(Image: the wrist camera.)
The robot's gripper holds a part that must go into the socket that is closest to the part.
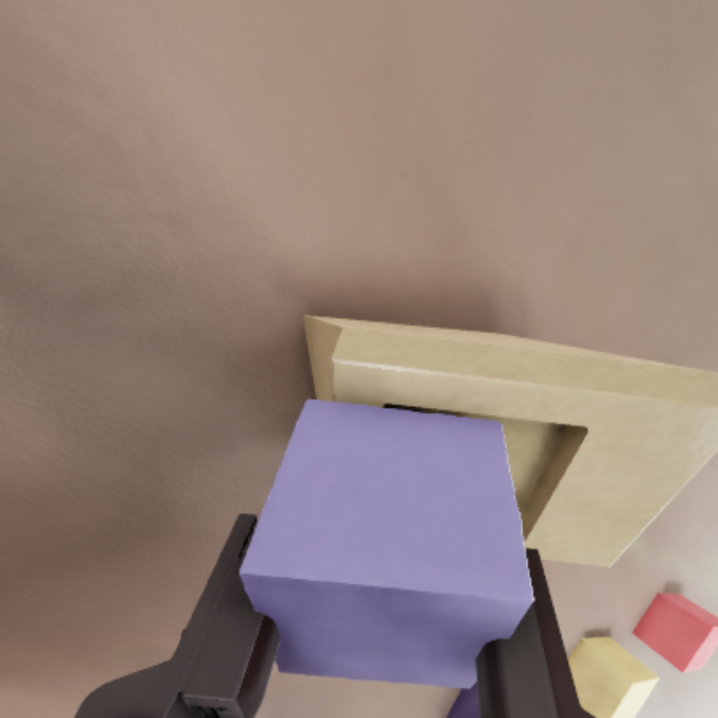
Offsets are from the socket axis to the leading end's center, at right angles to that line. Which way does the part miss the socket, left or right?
left
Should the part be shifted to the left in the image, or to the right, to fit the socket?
It should be shifted to the right.
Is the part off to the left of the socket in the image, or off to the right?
It's off to the left.
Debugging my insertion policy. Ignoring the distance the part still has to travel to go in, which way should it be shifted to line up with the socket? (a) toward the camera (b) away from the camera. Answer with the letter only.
b
